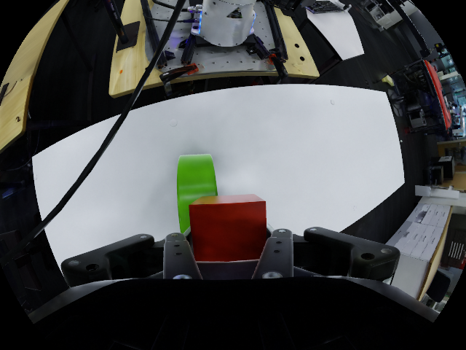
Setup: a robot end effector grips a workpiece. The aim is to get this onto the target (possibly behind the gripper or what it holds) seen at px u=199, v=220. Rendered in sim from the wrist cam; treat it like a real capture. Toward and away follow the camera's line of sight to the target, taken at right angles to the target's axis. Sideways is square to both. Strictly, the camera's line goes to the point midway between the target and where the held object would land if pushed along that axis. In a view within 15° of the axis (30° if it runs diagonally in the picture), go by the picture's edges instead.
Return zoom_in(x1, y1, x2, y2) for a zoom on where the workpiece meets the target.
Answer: zoom_in(160, 150, 330, 320)
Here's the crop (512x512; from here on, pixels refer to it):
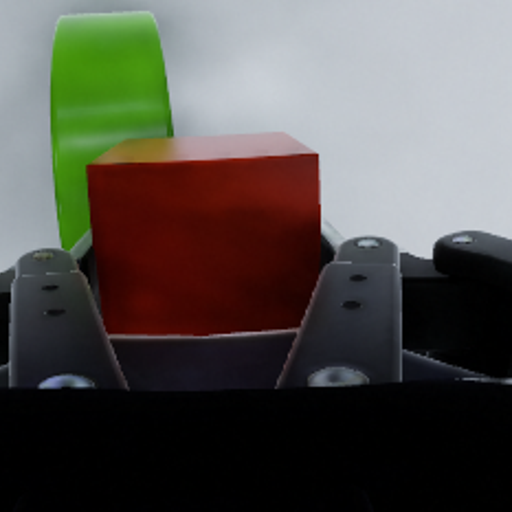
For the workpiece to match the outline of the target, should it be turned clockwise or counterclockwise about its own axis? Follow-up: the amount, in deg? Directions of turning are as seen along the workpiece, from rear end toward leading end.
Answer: counterclockwise, 1°
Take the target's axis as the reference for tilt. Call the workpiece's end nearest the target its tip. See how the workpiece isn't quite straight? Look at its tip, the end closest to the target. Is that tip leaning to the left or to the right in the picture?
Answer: Right
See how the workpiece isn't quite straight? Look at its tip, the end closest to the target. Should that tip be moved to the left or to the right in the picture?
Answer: Left
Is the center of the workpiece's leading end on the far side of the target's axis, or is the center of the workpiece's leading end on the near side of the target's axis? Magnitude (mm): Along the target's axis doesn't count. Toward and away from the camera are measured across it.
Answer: far side, 10.0 mm
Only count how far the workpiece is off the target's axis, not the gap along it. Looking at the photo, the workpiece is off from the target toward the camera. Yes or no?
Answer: No
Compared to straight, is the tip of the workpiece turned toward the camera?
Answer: No
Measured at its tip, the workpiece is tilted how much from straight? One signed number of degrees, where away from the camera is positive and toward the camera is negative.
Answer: +4°
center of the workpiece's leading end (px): (207, 214)
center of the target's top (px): (118, 211)
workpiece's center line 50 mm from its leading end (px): (207, 268)
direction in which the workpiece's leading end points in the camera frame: [-0.02, 0.02, 1.00]
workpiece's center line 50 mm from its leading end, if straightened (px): (249, 268)
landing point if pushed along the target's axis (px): (204, 209)
